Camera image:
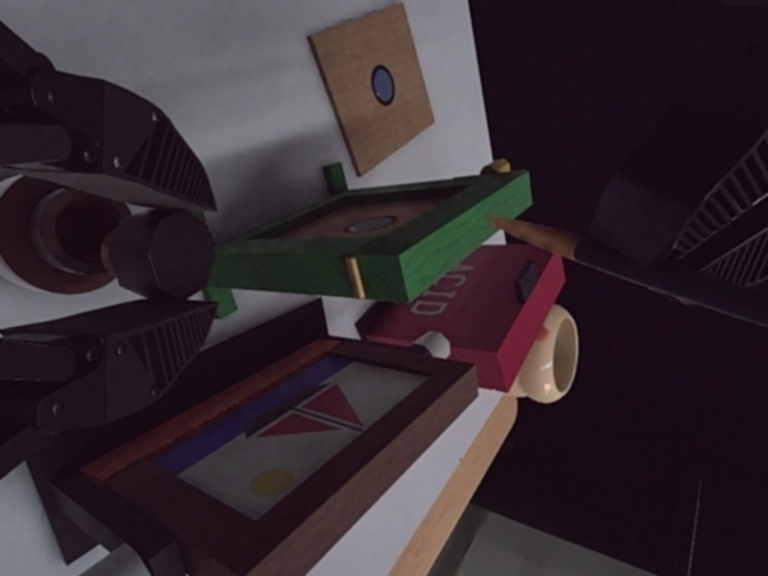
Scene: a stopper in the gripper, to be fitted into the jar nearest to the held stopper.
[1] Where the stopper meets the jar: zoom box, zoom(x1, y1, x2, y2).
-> zoom(0, 130, 230, 360)
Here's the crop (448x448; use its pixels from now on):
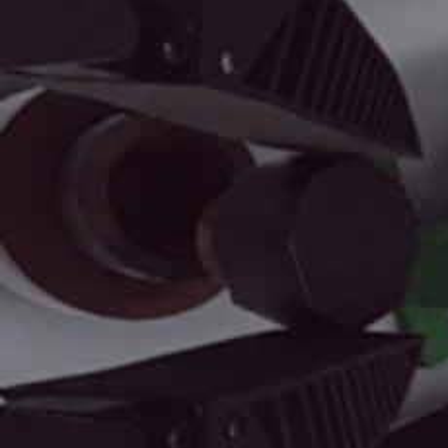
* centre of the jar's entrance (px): (179,195)
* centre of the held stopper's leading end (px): (240,240)
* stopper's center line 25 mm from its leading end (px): (343,243)
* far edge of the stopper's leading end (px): (283,237)
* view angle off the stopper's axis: 41 degrees
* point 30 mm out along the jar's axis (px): (250,190)
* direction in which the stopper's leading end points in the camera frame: [-0.94, -0.05, 0.35]
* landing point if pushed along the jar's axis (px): (201,240)
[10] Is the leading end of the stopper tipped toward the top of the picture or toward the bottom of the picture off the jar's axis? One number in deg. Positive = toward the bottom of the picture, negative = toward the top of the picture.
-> -2
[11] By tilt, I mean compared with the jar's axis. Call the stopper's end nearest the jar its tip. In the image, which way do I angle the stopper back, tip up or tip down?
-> Tip down
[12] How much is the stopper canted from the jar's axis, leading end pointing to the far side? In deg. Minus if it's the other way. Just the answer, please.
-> -17
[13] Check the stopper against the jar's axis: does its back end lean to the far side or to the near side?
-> far side
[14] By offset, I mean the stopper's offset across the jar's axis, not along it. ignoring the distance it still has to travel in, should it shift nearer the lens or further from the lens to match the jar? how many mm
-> nearer the lens, 3.3 mm
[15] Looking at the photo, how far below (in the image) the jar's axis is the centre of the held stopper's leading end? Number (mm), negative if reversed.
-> 9.1
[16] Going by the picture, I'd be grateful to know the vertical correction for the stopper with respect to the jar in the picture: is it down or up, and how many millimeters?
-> Up, 9.1 mm
